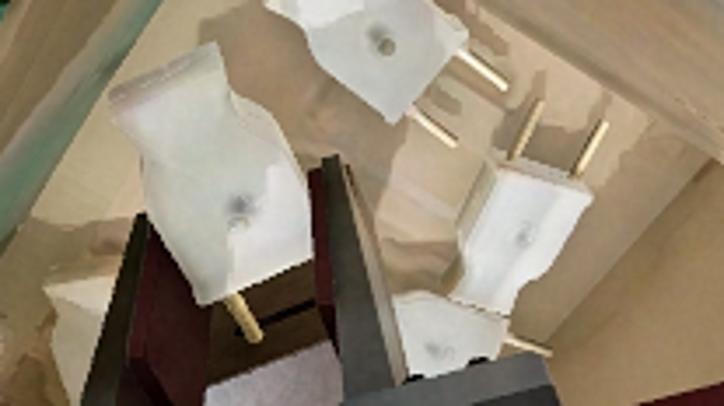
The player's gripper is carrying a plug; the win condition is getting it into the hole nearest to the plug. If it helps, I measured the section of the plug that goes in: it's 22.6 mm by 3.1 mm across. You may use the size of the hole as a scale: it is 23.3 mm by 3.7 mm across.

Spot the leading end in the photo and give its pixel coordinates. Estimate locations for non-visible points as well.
[299, 319]

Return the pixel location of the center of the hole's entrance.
[284, 314]

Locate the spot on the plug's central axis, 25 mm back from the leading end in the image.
[248, 231]

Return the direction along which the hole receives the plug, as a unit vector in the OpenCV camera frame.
[0.37, 0.79, 0.49]

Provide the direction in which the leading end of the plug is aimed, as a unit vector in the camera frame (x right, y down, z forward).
[0.35, 0.70, 0.62]

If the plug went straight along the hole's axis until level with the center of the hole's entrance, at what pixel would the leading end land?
[301, 324]

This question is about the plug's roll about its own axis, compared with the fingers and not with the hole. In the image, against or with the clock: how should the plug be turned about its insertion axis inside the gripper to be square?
with the clock

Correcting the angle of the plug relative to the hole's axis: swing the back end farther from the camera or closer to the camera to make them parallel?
farther

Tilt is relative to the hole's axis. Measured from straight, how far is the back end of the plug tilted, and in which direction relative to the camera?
9°, toward the camera

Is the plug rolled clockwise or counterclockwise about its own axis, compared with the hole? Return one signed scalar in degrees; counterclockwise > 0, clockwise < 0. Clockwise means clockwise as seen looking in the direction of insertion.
+5

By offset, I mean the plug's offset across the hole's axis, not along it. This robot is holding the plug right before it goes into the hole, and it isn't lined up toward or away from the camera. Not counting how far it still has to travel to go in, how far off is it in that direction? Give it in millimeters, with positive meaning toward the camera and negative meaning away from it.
+6.9 mm

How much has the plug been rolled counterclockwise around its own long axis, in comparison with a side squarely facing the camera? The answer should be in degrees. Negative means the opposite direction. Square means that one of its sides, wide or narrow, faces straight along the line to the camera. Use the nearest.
-9
